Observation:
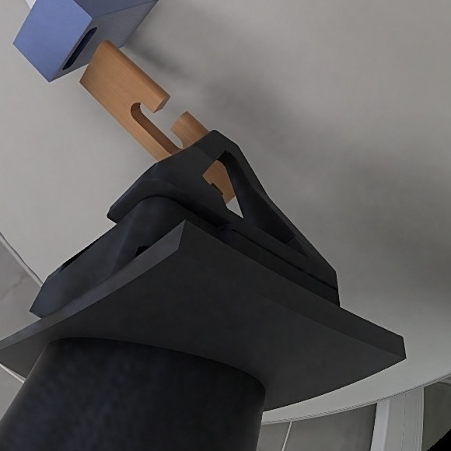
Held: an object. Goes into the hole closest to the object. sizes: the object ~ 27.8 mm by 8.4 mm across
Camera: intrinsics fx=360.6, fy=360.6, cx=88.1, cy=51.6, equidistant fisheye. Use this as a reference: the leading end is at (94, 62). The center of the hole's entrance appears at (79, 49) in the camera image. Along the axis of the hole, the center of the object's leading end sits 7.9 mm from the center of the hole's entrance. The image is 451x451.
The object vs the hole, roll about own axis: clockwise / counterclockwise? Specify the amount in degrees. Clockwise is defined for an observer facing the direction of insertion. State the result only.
0°
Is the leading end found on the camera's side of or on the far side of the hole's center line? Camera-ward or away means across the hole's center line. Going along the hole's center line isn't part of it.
Far side
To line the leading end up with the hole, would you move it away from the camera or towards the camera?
Towards
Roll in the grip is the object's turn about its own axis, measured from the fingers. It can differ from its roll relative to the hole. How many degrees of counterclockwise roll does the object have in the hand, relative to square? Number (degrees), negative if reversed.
1
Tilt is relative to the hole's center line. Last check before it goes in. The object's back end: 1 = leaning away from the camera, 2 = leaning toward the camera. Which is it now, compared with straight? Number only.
2
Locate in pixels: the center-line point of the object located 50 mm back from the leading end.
(166, 131)
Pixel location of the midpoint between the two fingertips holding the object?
(205, 162)
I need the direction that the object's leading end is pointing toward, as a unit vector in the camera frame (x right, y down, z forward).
[-0.64, -0.61, 0.46]
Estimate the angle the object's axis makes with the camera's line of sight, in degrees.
65°
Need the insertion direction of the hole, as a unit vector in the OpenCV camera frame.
[-0.69, -0.68, 0.25]
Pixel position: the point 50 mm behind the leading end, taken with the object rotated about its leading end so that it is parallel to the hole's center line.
(166, 133)
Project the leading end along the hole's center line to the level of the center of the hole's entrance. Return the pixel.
(83, 51)
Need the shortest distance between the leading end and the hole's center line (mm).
8 mm
